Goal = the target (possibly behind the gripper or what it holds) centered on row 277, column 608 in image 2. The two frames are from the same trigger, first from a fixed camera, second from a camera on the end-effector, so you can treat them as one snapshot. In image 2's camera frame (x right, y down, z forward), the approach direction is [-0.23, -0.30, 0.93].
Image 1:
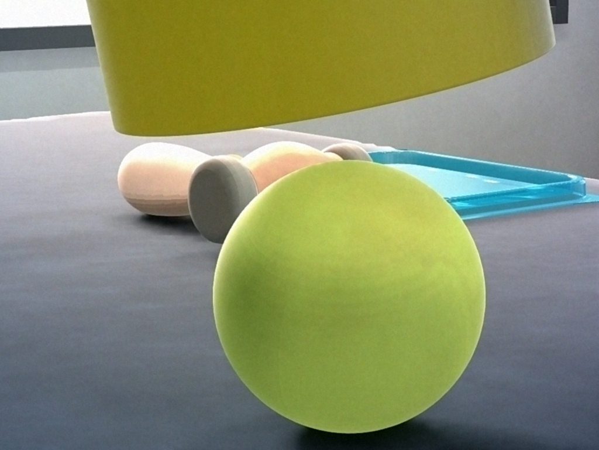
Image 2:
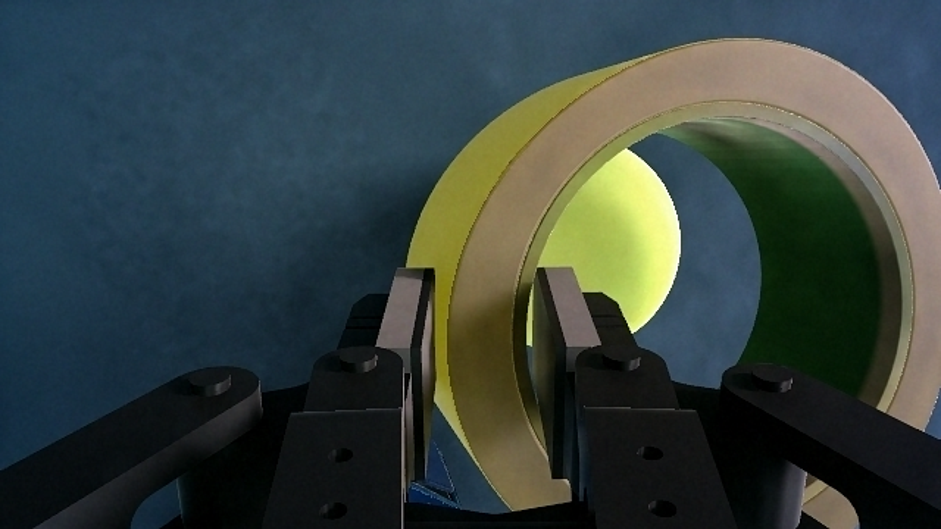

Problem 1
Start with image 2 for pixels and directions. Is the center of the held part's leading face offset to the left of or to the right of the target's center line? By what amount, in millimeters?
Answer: Left, 5.2 mm

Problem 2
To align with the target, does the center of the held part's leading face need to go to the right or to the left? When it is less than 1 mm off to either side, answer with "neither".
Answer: Right

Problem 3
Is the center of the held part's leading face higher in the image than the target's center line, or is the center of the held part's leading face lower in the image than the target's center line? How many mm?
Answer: Higher, 4.6 mm

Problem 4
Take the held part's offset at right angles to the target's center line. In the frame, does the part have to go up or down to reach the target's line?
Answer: It has to go down in the frame.

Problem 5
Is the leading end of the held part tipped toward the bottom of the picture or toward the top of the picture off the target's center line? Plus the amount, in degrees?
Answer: Down, 11°

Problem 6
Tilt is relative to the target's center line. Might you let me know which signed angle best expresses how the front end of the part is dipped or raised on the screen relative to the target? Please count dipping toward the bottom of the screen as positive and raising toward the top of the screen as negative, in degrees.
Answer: +11°
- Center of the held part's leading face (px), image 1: (332, 85)
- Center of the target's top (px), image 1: (349, 162)
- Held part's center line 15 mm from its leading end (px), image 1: (320, 21)
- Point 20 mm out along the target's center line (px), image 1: (349, 77)
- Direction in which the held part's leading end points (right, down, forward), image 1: [0.19, 0.96, 0.19]
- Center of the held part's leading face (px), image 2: (619, 285)
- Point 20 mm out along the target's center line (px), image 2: (640, 303)
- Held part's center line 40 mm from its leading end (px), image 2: (700, 314)
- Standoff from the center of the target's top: 18.7 mm
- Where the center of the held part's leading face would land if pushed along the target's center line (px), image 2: (591, 262)
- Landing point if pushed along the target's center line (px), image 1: (332, 166)

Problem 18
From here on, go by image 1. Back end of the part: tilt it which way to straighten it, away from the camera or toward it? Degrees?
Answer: Away from the camera, 2°

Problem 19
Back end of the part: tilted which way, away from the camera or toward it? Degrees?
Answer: Toward the camera, 2°
